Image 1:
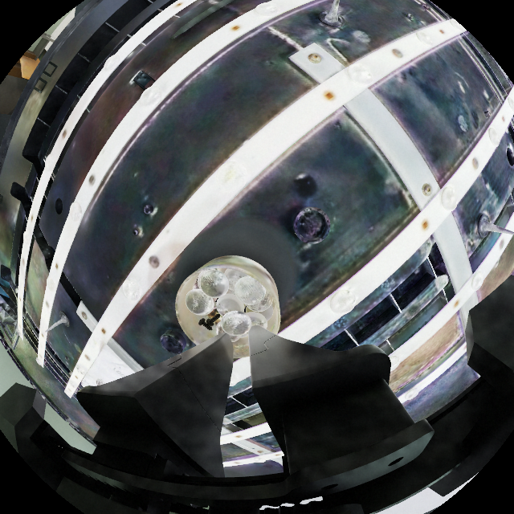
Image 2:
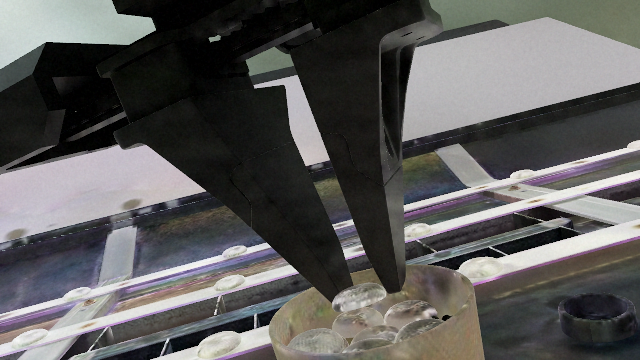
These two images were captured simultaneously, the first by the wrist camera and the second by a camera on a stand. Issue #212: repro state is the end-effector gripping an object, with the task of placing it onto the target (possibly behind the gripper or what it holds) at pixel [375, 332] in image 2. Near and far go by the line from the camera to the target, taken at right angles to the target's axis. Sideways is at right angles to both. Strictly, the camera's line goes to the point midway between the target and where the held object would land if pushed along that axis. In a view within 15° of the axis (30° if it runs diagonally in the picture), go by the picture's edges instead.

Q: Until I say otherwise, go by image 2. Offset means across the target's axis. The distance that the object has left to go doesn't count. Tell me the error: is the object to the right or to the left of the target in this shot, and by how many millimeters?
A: To the left, 2.1 millimeters

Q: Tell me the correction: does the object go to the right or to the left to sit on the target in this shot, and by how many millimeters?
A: To the right, 2.1 millimeters

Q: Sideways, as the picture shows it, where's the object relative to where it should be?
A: Too far left

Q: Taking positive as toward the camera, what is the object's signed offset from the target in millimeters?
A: -5.7 mm

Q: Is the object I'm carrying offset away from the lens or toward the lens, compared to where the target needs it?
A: It's offset away from the lens.

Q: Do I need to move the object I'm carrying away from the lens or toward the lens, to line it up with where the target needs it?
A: I need to move it toward the lens.

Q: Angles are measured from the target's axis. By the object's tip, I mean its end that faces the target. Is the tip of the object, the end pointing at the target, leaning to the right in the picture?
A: Yes

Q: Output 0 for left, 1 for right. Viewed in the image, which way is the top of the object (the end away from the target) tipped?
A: 0

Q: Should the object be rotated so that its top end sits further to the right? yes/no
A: yes

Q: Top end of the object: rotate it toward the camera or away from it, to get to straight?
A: Toward

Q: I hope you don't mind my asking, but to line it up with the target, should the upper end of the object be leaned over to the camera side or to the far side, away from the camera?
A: Camera side
